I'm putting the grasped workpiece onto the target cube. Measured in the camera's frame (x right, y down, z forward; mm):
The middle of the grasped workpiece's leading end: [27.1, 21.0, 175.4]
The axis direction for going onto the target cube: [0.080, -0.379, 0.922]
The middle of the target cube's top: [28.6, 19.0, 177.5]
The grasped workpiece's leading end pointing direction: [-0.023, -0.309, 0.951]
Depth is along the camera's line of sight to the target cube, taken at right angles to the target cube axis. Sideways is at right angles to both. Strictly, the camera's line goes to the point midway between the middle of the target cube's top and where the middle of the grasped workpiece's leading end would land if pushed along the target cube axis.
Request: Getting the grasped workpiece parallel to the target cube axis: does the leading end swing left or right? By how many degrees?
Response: 6.5° right
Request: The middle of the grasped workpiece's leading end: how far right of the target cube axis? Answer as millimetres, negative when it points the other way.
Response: -1.4
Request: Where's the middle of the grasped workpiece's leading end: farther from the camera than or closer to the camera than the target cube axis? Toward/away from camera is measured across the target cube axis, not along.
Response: farther
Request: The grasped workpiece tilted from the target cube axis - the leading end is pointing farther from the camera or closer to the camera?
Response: farther
